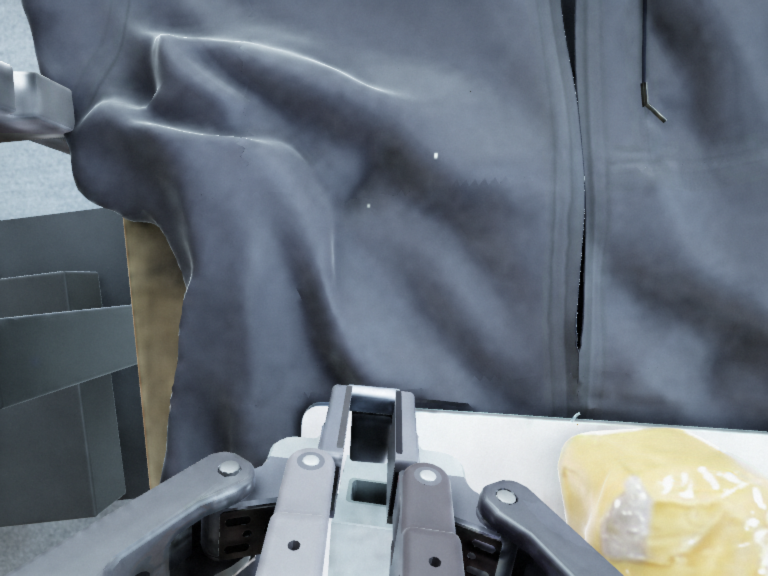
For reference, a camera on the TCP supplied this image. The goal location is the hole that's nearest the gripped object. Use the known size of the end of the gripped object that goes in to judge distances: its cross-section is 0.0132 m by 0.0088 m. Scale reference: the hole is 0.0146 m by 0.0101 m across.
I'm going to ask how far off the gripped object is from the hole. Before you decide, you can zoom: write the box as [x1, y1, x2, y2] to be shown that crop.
[240, 320, 420, 500]
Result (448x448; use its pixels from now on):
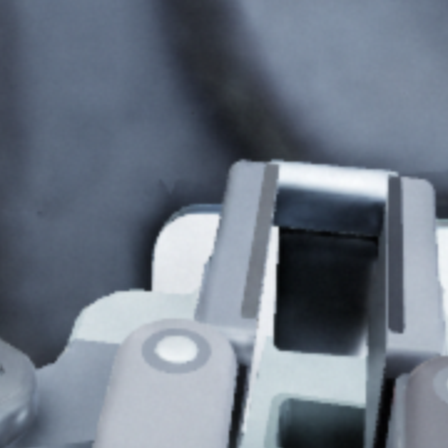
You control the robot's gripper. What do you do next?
Tilt the gripped object's tail end 2° towards the camera, pivoting on its leading end. Twist it 3° clockwise, as seen from its tail end. Shift the gripped object 2.1 mm right. Then push it straight in.
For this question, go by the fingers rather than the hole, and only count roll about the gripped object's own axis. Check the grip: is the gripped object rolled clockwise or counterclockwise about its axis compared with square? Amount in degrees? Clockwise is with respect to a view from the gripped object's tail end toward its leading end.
Clockwise, 1°
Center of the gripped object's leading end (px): (321, 339)
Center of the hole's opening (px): (328, 429)
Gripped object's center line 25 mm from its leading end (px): (334, 178)
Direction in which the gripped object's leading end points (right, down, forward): [-0.08, 0.94, 0.34]
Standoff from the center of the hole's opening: 15.4 mm
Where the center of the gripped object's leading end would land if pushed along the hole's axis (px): (312, 428)
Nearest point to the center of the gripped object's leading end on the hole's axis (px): (336, 340)
